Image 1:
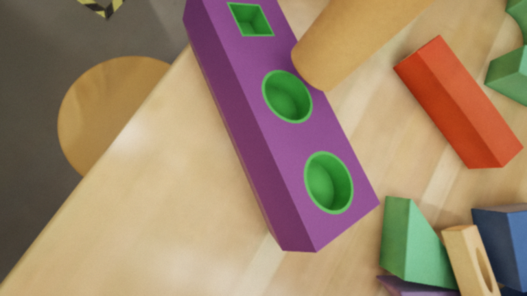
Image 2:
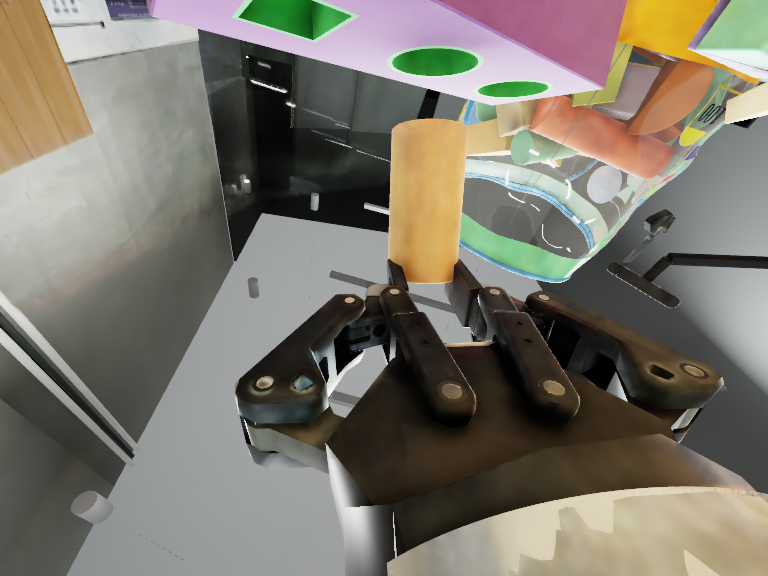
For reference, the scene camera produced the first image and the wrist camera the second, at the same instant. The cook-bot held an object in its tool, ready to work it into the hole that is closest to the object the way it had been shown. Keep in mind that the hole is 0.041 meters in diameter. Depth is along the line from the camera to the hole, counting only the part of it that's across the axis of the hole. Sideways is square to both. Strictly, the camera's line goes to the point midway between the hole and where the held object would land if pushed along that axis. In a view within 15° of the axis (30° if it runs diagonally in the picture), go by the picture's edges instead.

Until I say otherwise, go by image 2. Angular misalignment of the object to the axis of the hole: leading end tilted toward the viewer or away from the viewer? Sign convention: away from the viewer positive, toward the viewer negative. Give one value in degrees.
8

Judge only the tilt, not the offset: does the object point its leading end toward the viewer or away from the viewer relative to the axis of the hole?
away

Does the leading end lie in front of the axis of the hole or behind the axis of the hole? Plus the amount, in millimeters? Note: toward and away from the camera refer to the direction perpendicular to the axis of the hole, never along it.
in front, 4.2 mm

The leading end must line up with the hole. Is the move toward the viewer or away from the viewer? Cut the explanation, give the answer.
away

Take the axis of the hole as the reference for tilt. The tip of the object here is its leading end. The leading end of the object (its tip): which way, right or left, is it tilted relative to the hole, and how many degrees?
Left, 2°

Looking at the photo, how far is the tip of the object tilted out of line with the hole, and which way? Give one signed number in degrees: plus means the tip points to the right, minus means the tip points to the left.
-2°

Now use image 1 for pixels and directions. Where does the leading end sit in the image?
(313, 69)

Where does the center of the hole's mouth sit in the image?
(288, 95)

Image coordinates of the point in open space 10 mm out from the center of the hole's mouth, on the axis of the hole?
(295, 88)

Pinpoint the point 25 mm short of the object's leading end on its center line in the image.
(341, 39)

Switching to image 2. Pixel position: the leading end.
(429, 129)

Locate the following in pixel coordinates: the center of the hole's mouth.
(434, 63)

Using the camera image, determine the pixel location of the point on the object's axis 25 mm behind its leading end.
(427, 182)

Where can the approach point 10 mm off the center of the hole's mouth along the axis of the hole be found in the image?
(432, 88)

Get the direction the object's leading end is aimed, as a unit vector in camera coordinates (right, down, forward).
[0.02, -0.97, -0.23]

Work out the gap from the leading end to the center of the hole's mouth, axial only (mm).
28.7 mm

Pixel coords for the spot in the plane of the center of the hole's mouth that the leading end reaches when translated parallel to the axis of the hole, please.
(434, 61)

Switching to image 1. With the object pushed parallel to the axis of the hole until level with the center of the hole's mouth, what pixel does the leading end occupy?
(289, 91)

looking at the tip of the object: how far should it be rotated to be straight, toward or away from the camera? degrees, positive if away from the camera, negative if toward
+8°

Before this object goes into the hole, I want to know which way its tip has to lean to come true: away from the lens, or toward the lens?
Away from the lens

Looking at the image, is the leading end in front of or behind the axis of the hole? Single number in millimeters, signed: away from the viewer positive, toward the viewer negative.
3.9

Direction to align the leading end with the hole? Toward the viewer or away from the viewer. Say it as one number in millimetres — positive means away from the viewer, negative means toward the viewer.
-3.9

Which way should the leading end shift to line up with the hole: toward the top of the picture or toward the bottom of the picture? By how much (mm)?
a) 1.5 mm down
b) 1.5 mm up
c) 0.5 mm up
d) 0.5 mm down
a

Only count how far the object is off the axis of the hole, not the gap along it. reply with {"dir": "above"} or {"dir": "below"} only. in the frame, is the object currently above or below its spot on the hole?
{"dir": "above"}
